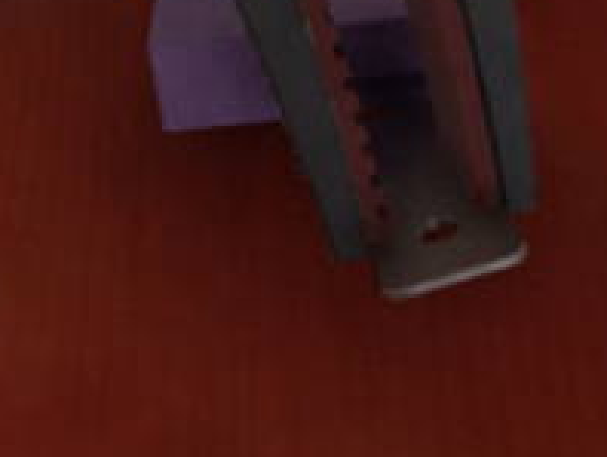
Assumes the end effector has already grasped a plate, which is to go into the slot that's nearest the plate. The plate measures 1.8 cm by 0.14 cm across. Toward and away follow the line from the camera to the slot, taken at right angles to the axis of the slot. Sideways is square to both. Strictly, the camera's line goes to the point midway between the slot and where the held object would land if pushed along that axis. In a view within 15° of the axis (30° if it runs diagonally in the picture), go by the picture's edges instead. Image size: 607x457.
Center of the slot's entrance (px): [371, 84]
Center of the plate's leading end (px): [383, 117]
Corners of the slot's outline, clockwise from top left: [311, 82], [429, 70], [430, 85], [313, 98]
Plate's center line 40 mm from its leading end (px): [442, 242]
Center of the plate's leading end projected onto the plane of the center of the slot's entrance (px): [382, 111]
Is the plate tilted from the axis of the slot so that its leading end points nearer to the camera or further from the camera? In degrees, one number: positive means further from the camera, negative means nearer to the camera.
4
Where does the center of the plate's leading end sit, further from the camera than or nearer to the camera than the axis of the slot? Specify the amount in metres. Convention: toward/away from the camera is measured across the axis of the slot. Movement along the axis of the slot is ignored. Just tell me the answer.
Further, 0.005 m
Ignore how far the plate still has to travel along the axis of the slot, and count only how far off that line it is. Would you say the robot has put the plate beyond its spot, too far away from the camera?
Yes
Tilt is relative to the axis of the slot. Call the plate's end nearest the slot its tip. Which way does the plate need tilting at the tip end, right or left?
Right
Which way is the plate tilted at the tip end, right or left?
Left
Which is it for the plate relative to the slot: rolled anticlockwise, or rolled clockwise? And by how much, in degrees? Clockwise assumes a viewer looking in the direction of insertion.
Anticlockwise, 12°
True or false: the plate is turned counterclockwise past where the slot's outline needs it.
True
